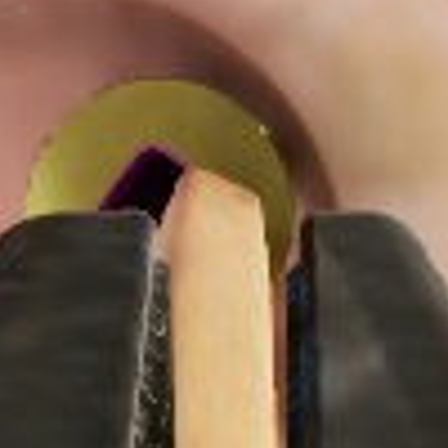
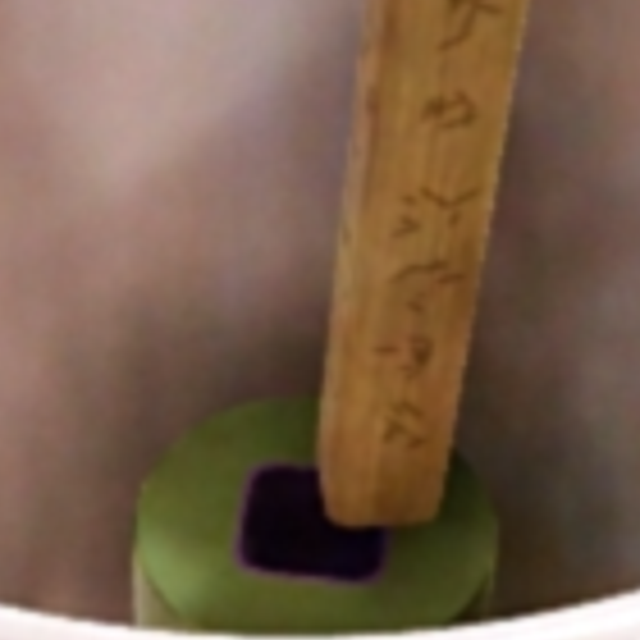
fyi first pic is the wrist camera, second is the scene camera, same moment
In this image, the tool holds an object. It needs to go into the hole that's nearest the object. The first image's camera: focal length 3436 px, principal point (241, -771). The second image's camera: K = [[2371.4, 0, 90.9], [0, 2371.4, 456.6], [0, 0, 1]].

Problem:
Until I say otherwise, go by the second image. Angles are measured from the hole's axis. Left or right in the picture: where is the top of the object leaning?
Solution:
Right
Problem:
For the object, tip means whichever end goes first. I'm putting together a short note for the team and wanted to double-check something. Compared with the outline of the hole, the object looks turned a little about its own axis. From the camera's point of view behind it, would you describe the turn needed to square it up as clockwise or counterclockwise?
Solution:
Clockwise
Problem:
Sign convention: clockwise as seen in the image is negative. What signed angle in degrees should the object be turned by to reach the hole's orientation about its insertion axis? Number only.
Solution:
-14
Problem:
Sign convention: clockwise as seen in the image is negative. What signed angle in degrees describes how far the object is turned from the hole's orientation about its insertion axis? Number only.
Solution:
14
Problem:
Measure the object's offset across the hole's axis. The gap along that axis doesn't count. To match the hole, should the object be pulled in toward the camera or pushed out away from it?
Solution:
Pulled in
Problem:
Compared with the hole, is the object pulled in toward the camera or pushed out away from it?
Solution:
Pushed out
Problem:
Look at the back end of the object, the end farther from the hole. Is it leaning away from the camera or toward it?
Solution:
Toward it
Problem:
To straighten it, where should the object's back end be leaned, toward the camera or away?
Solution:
It should be leaned away from the camera.
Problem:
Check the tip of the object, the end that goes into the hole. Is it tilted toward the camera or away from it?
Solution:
Away from it
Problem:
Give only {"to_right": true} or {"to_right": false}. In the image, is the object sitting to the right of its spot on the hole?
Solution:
{"to_right": true}
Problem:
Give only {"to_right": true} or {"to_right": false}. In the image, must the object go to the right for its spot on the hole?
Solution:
{"to_right": false}
